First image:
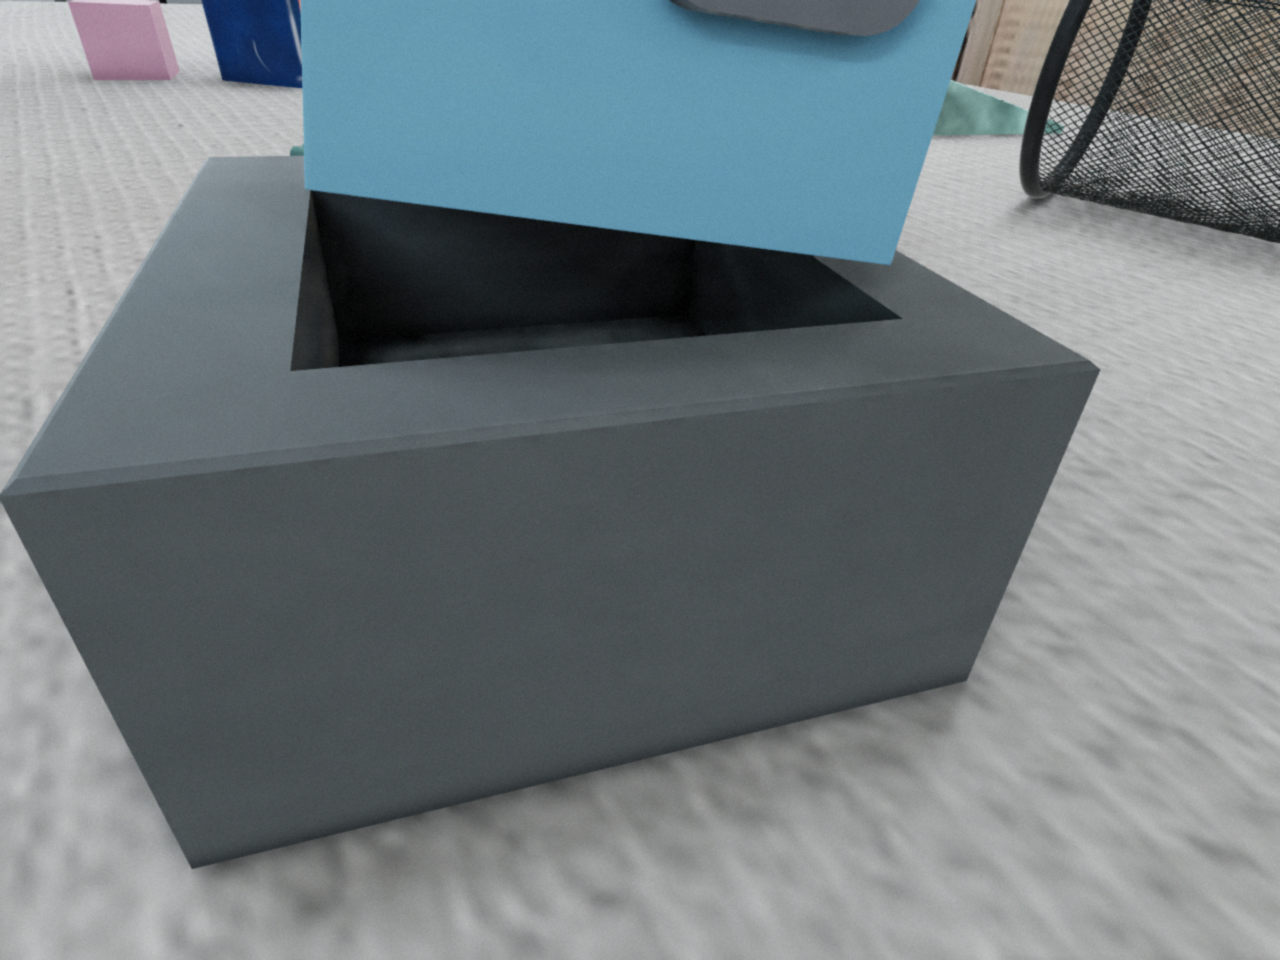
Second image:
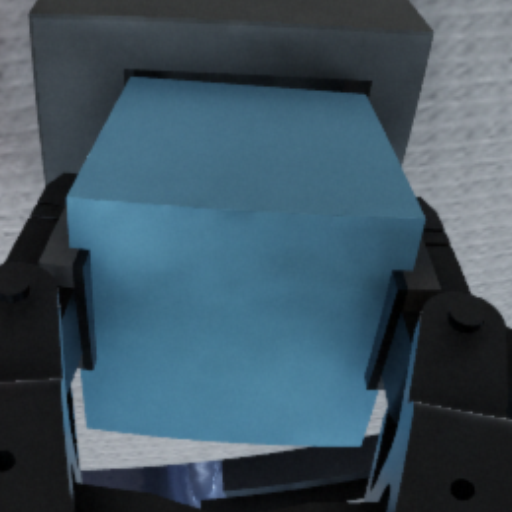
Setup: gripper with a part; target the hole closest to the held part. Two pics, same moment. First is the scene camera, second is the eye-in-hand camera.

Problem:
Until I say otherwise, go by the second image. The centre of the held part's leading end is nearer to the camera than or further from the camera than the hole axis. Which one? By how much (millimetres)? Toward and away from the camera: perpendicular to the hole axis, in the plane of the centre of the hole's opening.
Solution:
0.8 mm nearer
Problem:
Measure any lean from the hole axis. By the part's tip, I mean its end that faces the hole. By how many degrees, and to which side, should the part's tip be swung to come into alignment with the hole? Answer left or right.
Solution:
3 degrees, left
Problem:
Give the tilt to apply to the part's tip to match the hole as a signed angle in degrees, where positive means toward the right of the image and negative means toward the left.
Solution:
-3°
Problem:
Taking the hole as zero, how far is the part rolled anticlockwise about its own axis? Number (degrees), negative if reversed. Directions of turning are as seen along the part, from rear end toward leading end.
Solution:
0
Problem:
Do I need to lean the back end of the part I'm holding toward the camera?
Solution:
No.
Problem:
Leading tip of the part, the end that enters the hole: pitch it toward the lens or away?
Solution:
Toward the lens
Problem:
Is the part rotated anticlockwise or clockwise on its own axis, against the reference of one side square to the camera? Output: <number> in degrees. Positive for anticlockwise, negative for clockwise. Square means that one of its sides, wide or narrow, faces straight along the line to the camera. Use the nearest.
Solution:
-2
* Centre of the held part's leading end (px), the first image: (568, 183)
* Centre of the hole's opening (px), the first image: (562, 243)
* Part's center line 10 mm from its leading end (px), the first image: (581, 80)
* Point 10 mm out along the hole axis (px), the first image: (561, 147)
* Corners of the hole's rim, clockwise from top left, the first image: (310, 188), (700, 178), (906, 318), (287, 371)
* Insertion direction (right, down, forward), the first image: [-0.05, 0.82, 0.56]
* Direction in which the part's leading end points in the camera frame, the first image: [-0.18, 0.88, 0.45]
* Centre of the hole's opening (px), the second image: (240, 176)
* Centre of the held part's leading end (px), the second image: (240, 190)
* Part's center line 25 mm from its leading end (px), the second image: (237, 254)
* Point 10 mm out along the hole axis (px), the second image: (242, 204)
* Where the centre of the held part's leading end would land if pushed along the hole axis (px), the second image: (238, 174)
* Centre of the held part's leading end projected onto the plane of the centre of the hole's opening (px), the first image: (568, 241)
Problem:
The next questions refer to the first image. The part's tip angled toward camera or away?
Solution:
toward
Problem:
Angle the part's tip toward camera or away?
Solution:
away
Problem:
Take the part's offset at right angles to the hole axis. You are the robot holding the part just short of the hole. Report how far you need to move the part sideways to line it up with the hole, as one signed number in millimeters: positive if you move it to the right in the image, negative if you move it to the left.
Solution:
-0.6 mm
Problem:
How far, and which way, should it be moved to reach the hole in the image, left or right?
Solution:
0.6 mm left
